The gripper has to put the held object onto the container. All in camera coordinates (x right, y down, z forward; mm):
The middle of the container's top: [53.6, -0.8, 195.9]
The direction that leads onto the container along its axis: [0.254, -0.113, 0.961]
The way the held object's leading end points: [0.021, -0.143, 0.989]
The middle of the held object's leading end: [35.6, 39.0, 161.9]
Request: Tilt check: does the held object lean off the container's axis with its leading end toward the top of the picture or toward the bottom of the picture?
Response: up
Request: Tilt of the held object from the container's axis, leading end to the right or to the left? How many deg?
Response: 14° left
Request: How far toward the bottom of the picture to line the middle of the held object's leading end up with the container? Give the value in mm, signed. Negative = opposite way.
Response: -35.6
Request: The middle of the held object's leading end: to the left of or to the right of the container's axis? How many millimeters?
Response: 7.6 mm left
